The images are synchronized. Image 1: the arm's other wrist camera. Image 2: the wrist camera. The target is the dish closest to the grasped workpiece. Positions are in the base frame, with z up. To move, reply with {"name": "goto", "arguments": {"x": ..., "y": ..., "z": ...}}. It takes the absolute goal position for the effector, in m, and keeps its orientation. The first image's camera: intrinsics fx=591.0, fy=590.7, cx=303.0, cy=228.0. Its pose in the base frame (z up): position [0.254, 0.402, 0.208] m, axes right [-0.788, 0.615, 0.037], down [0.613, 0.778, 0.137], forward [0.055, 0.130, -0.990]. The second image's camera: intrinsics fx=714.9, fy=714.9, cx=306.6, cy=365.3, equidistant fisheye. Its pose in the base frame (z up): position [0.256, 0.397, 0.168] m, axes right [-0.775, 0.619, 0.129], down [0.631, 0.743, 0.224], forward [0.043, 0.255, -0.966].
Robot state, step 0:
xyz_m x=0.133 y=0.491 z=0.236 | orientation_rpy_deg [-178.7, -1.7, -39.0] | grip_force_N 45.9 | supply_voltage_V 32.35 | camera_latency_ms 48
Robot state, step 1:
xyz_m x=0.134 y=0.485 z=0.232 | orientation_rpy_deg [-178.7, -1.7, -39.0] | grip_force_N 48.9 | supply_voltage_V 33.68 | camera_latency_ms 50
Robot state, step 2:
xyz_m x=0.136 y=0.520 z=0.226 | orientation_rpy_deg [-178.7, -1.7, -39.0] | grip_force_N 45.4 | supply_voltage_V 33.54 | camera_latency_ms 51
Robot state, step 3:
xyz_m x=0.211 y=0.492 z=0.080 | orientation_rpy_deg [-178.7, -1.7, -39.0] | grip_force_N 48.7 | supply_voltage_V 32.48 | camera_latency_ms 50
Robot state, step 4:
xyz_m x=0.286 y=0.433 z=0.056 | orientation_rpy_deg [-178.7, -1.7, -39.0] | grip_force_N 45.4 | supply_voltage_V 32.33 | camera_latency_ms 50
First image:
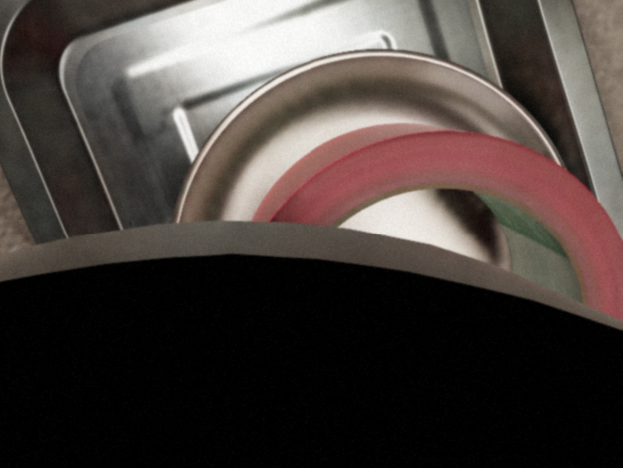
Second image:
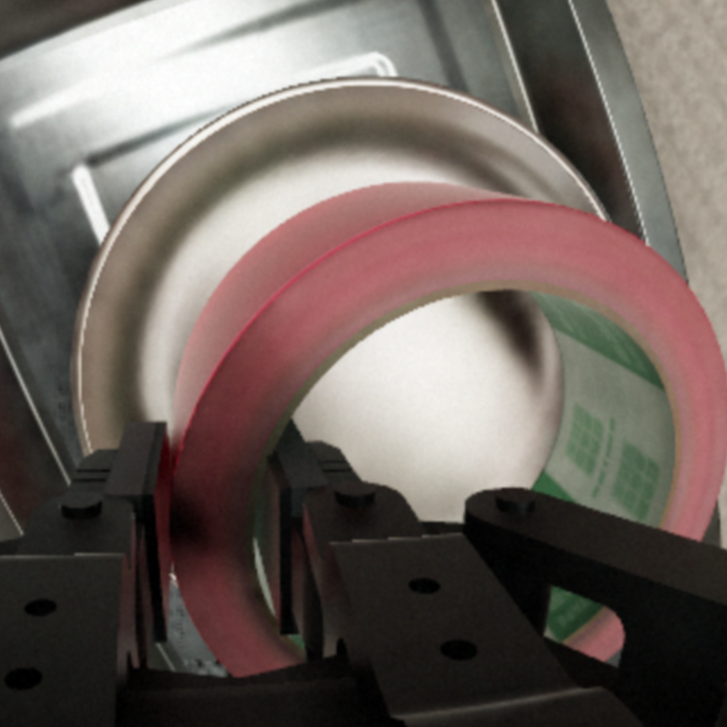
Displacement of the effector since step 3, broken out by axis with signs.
x=0.075 y=-0.059 z=-0.024
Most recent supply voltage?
32.33 V
